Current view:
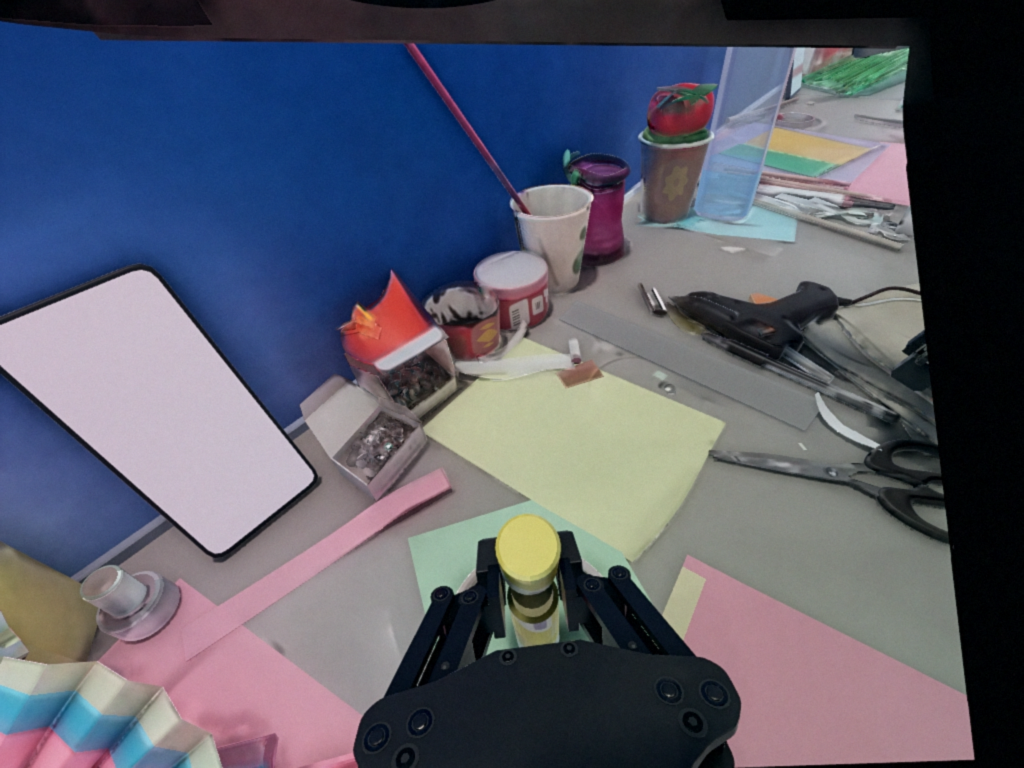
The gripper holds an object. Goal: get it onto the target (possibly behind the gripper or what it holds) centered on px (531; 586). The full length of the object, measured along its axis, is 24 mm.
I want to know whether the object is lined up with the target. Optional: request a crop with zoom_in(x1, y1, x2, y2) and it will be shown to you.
zoom_in(460, 490, 580, 610)
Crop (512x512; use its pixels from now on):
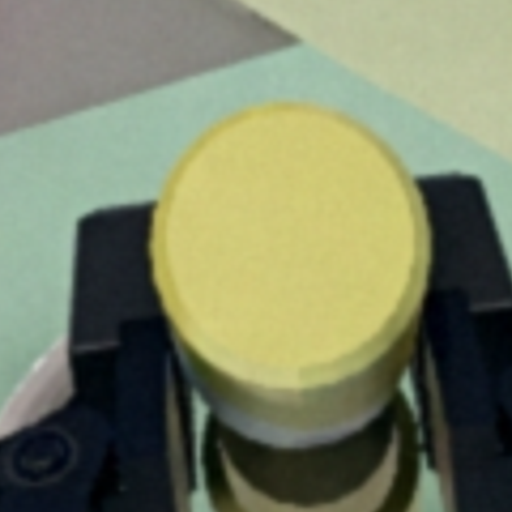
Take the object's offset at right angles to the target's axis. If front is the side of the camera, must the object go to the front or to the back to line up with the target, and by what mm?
To the front, 2.2 mm.
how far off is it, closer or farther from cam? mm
farther, 2.2 mm
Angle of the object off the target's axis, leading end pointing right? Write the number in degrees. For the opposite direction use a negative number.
-1
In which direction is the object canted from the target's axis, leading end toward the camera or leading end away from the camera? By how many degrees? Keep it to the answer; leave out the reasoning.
10° away
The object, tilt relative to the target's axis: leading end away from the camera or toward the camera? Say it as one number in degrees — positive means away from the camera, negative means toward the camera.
10
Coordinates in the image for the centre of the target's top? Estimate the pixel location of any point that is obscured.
(305, 409)
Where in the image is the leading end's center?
(294, 313)
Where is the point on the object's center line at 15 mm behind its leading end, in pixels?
(291, 266)
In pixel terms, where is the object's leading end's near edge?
(310, 446)
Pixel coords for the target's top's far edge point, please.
(293, 318)
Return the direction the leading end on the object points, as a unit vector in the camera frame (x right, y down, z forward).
[0.05, 0.58, 0.81]
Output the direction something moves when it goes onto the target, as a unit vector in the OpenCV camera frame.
[0.08, 0.71, 0.70]
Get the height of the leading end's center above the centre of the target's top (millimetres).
15.7
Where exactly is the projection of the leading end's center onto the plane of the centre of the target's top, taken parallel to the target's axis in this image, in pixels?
(303, 384)
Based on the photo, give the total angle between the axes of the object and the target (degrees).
10
